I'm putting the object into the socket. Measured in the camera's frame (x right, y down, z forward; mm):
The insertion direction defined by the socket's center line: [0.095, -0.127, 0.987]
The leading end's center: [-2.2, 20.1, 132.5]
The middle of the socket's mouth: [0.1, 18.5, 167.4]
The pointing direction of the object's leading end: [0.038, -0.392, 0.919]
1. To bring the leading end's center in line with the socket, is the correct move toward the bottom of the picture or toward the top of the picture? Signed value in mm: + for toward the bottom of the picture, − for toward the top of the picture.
3
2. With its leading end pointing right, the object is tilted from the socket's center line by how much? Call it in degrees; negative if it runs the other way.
-3
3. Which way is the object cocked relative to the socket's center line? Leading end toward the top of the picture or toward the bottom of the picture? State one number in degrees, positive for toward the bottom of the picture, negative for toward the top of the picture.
-16
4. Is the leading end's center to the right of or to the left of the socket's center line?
Right
